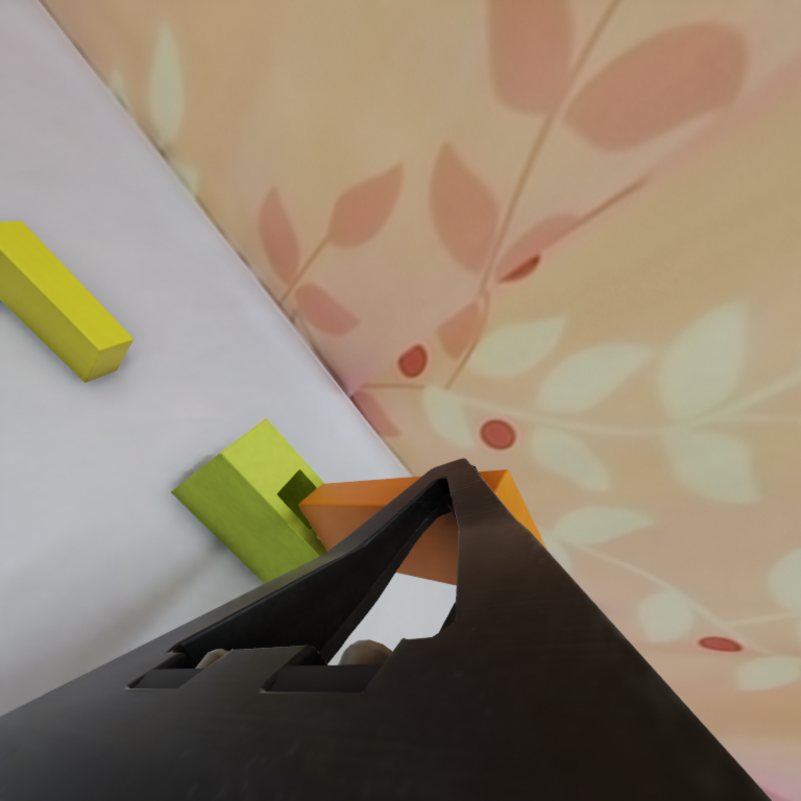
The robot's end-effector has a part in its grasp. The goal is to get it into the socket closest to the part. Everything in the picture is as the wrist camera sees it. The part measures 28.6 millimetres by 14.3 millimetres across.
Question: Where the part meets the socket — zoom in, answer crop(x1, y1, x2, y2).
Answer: crop(240, 430, 490, 680)
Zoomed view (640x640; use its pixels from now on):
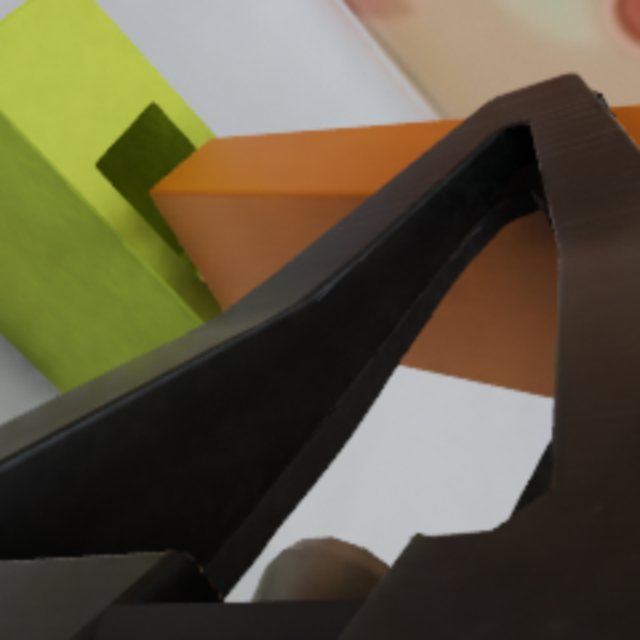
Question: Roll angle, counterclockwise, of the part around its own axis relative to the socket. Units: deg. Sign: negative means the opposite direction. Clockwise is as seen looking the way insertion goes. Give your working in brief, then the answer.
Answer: Across its leading end, its midline runs from [179, 163] to [265, 299]
Matched to the socket, that would run from [172, 170] to [271, 291]
So it's rolled about 7° clockwise
Answer: -7
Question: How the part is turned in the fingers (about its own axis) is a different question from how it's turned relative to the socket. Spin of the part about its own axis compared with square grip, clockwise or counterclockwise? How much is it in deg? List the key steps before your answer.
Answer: Across its leading end, its midline runs from [179, 163] to [265, 299]
Square in the fingers, that would run from [179, 163] to [265, 299]
So it's rolled about 0°
Answer: 0°
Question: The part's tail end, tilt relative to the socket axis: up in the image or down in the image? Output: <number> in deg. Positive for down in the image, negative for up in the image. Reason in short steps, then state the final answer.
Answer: Leading end at [223, 232]
50 mm back along its center line: [434, 247]
If it were straight, that would be at [446, 147]
The difference has a component of 84.0 px down in the image
At about 7.96 px/mm, that's 84.0 / 7.96 = 10.6 mm
Its tail end leans asin(10.6 / 50) = 12° that way, so its leading end points up in the image
Answer: 12
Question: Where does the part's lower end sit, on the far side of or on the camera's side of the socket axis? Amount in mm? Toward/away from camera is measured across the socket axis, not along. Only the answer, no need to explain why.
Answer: far side, 1.5 mm
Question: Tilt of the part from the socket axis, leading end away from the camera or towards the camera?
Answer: away
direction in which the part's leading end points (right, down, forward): [-0.69, 0.22, 0.69]
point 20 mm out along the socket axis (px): [257, 164]
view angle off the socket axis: 36°
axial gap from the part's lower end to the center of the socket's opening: 4.9 mm
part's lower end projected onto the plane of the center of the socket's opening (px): [205, 239]
